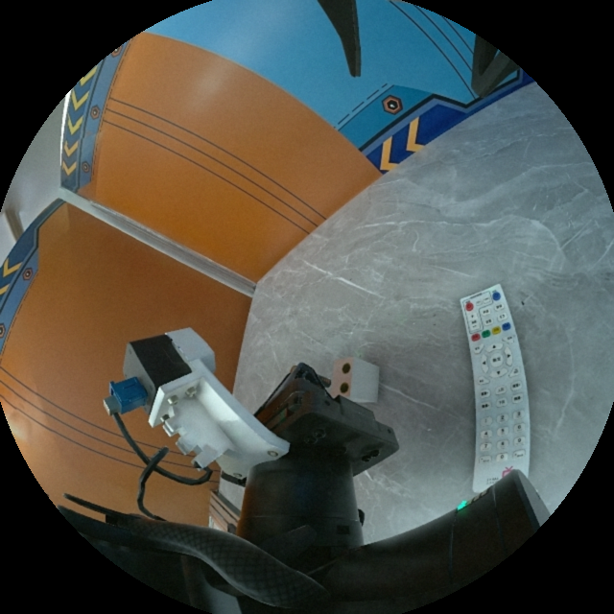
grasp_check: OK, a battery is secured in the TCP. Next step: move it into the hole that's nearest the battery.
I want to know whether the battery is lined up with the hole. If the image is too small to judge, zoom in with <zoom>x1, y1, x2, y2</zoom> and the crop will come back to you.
<zoom>280, 320, 380, 420</zoom>
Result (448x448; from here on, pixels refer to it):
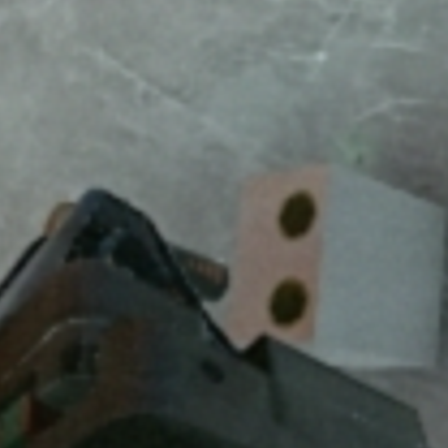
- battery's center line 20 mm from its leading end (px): (147, 258)
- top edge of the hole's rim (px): (294, 281)
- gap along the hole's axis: 24 mm
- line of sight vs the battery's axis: 50 degrees
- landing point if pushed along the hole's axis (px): (287, 301)
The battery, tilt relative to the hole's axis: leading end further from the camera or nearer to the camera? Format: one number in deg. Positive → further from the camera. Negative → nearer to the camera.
-2
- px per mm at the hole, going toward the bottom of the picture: 4.2
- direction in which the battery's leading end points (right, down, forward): [0.77, 0.45, 0.45]
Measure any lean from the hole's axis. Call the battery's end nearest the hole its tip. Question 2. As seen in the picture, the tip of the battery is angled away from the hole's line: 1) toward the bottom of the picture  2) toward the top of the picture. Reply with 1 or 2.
1
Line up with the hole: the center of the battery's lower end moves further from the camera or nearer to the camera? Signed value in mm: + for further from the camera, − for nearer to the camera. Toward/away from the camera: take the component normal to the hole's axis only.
0
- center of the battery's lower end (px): (216, 282)
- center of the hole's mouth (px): (287, 303)
